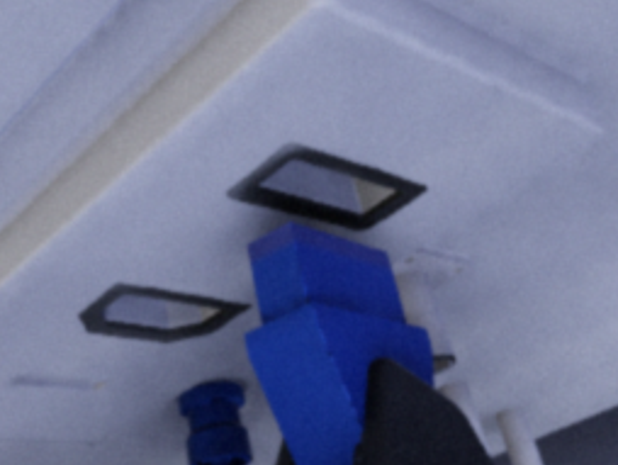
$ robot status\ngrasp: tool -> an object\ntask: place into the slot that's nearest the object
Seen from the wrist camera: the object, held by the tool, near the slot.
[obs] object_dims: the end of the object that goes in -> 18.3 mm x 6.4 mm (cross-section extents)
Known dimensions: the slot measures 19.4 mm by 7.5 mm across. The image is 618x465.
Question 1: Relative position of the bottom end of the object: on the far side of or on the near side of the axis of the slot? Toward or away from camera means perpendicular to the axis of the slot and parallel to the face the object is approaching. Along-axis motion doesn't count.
Near side

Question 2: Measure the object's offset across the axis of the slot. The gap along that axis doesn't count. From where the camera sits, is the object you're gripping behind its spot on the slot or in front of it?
In front
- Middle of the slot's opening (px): x=331, y=191

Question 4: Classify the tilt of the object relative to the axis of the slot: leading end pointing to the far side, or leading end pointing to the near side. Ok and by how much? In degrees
Near side, 3.3°

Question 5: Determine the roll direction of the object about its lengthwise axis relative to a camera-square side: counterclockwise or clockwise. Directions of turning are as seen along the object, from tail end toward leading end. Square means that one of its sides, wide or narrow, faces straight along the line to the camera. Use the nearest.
Counterclockwise
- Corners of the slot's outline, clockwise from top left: x=251, y=190, x=293, y=157, x=405, y=193, x=363, y=220
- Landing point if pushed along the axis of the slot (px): x=305, y=190
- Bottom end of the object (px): x=320, y=248

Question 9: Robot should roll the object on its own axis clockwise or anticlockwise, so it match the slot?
anticlockwise

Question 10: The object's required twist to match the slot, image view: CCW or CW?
CCW
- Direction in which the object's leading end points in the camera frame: [-0.17, -0.81, 0.56]
